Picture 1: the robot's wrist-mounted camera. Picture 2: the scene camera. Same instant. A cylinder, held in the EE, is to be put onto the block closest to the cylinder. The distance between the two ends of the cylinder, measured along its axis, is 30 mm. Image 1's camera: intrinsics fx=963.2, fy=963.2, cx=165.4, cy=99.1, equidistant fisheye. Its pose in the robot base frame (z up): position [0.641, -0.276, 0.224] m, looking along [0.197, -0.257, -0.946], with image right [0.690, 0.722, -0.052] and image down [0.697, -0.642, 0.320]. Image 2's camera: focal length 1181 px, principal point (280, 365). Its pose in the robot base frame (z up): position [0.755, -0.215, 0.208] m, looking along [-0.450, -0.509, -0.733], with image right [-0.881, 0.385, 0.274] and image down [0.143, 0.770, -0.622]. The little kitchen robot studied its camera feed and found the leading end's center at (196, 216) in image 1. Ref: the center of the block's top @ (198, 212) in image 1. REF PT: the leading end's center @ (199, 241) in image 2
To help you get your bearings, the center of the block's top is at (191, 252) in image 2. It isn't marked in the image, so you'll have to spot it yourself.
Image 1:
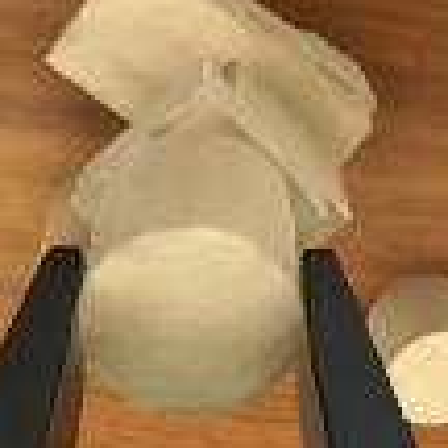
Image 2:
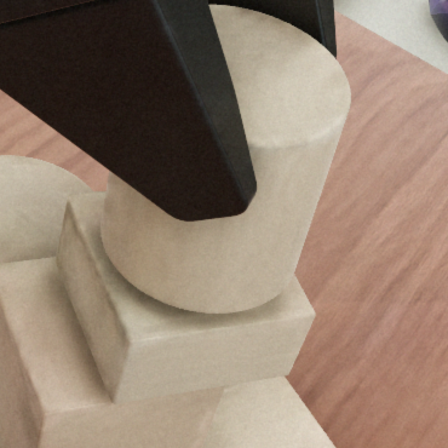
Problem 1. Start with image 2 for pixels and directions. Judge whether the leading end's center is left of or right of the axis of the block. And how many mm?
0.6 mm right
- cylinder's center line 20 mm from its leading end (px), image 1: (193, 285)
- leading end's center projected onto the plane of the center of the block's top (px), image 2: (196, 252)
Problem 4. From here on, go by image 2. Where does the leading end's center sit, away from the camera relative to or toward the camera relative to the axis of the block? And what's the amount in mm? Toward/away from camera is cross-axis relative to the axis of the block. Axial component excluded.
0.3 mm away
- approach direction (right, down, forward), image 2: [-0.27, 0.62, 0.73]
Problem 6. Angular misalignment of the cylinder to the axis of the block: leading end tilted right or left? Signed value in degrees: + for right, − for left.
+2.5
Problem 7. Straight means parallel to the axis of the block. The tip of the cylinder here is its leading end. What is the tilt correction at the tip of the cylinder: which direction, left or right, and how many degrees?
Left, 2.5°
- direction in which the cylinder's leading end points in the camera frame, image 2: [-0.23, 0.64, 0.73]
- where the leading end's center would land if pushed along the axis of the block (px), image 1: (196, 209)
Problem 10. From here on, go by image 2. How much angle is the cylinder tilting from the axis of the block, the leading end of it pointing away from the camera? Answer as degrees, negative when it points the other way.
-0.2
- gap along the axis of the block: 2.4 mm
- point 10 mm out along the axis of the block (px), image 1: (197, 241)
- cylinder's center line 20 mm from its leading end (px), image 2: (227, 134)
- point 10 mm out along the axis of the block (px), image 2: (207, 203)
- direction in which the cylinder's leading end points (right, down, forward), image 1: [0.05, -0.36, 0.93]
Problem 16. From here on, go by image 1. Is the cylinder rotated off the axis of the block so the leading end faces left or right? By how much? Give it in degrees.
0.3° left
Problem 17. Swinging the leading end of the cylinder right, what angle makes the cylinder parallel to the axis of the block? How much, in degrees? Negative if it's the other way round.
+0.3
